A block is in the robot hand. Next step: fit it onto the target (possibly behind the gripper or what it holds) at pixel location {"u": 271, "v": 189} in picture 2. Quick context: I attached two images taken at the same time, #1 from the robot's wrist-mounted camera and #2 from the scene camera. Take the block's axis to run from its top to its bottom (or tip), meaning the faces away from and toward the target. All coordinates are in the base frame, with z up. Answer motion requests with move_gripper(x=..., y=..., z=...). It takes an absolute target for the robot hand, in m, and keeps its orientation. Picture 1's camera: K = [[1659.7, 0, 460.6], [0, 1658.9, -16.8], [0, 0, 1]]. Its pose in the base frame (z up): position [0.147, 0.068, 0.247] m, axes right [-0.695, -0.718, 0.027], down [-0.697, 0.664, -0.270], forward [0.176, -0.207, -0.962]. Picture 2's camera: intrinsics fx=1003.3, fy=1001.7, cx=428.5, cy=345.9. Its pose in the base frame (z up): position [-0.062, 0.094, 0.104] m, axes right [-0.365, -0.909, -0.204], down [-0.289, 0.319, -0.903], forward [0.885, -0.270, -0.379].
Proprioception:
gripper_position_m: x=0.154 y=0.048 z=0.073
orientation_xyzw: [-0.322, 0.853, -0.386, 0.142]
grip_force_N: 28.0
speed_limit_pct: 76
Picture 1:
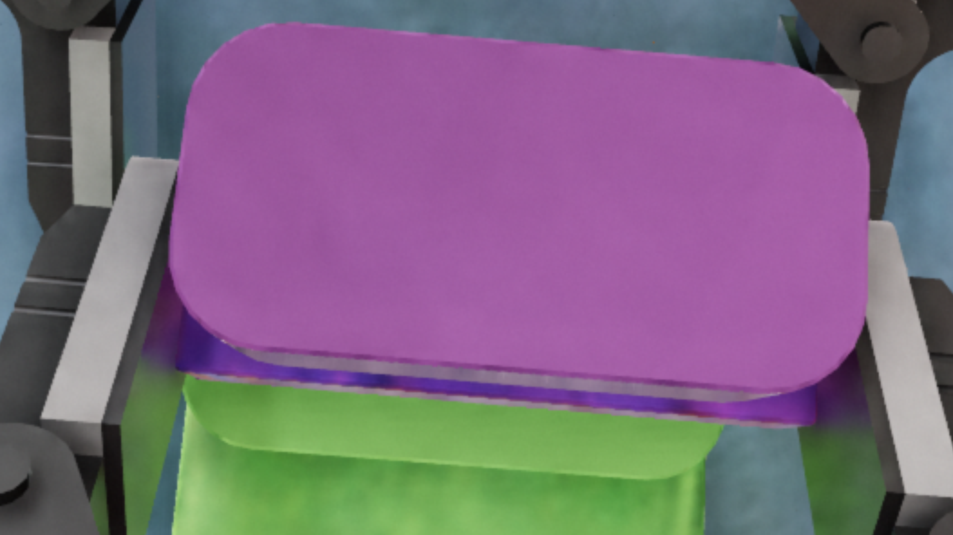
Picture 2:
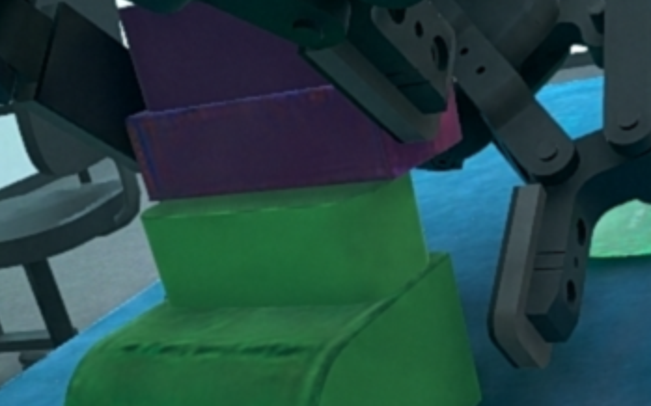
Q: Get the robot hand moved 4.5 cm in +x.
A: move_gripper(x=0.199, y=0.048, z=0.073)
